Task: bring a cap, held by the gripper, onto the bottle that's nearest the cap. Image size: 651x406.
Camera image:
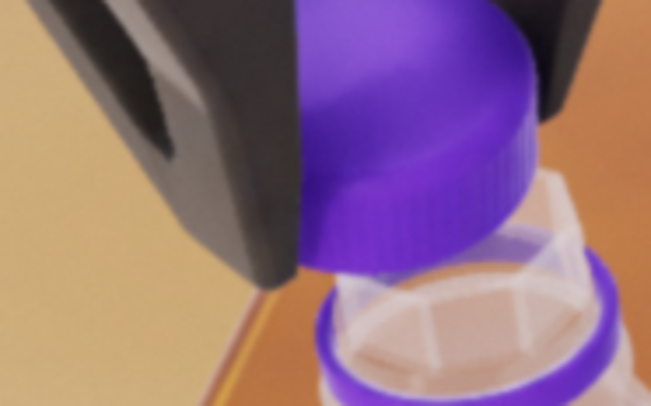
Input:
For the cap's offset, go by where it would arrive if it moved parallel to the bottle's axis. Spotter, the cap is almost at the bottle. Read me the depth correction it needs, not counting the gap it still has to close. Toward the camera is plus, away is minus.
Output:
+5 mm
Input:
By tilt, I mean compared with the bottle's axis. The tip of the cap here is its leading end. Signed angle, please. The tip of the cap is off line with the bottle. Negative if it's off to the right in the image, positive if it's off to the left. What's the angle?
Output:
2°
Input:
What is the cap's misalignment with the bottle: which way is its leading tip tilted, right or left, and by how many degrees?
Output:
Left, 2 degrees
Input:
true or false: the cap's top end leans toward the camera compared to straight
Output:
true
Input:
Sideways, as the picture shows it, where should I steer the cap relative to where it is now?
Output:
Further right
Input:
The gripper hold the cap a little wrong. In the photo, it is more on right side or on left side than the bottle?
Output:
Left side
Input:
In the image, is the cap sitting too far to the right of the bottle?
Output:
No
